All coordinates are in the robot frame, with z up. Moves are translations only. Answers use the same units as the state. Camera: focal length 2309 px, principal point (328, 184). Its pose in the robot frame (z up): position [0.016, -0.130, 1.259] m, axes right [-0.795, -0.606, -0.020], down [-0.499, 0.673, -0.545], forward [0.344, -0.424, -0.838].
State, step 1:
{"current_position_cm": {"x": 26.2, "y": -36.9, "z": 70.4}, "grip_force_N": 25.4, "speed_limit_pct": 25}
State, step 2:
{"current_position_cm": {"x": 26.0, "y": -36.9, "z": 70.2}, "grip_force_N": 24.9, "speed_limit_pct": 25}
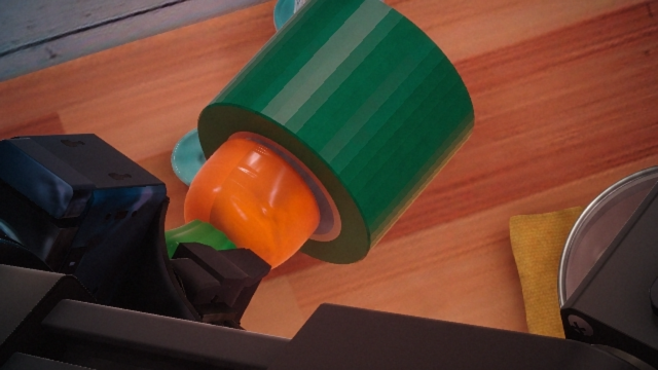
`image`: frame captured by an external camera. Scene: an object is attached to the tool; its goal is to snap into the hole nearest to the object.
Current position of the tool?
{"x": 26.0, "y": -36.9, "z": 70.2}

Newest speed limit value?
25%
